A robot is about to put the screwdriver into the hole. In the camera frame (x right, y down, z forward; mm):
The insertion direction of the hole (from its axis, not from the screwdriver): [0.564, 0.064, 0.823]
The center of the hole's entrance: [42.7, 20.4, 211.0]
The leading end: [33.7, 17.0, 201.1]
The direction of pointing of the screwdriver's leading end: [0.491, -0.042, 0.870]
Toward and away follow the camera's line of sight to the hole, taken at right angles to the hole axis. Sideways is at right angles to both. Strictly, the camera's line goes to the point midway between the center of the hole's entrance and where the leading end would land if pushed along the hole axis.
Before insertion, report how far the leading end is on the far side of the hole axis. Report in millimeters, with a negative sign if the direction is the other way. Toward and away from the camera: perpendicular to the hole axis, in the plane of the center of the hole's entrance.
1.5
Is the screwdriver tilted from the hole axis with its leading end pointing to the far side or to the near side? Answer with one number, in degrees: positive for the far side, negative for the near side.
5
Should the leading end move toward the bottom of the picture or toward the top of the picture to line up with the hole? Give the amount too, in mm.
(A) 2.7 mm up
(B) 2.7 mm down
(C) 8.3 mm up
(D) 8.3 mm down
B
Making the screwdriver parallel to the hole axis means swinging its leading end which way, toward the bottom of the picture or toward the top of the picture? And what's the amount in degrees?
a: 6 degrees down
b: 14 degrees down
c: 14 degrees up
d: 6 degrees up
a
